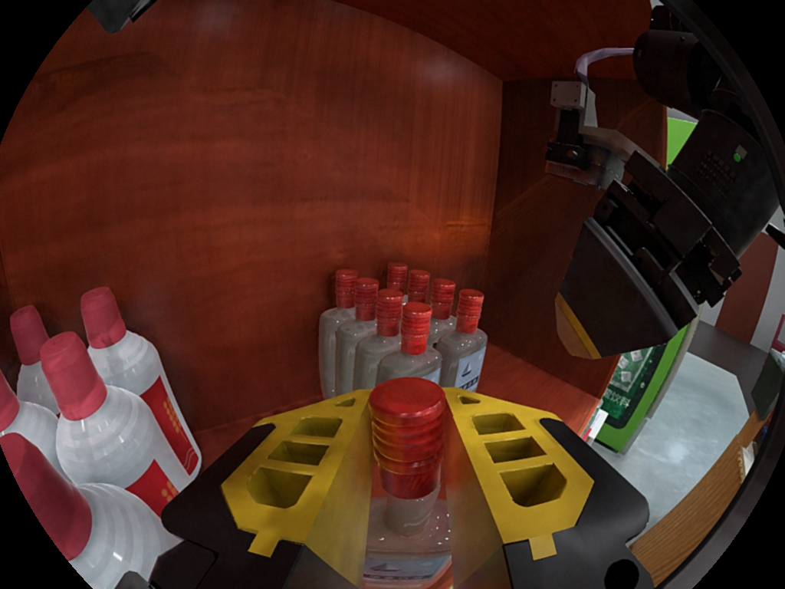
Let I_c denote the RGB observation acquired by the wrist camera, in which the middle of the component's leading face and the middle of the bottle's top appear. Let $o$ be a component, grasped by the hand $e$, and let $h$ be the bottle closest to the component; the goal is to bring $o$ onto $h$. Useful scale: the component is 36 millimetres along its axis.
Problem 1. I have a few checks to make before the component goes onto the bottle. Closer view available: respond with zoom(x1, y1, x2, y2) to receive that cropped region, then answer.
zoom(350, 370, 510, 530)
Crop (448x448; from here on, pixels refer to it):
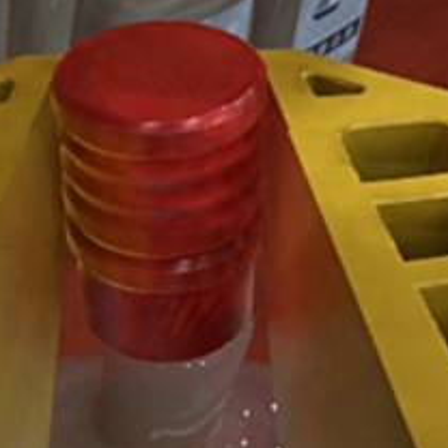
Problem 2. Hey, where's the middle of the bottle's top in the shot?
(182, 318)
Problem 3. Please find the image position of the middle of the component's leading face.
(167, 304)
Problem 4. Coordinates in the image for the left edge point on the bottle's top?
(111, 303)
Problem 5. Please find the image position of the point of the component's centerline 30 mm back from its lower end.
(160, 117)
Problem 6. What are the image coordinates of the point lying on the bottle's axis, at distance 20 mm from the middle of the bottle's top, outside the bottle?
(203, 228)
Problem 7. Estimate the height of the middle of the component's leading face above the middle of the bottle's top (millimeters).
4 mm
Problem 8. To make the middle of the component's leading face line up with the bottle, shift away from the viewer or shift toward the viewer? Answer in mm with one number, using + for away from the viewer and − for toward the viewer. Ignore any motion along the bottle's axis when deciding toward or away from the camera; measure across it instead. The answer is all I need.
1
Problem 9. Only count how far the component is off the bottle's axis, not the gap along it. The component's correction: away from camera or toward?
Away from the camera.
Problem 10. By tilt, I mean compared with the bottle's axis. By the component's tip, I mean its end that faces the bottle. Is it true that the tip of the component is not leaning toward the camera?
No
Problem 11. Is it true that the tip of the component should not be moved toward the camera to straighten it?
Yes
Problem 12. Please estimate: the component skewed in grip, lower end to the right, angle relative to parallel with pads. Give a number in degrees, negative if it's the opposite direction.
1
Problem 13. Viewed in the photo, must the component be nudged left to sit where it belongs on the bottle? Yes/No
No
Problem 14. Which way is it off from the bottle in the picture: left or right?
Left
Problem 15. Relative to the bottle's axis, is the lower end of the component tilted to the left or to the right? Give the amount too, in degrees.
Right, 9°
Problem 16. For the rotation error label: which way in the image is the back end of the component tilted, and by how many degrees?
Left, 9°
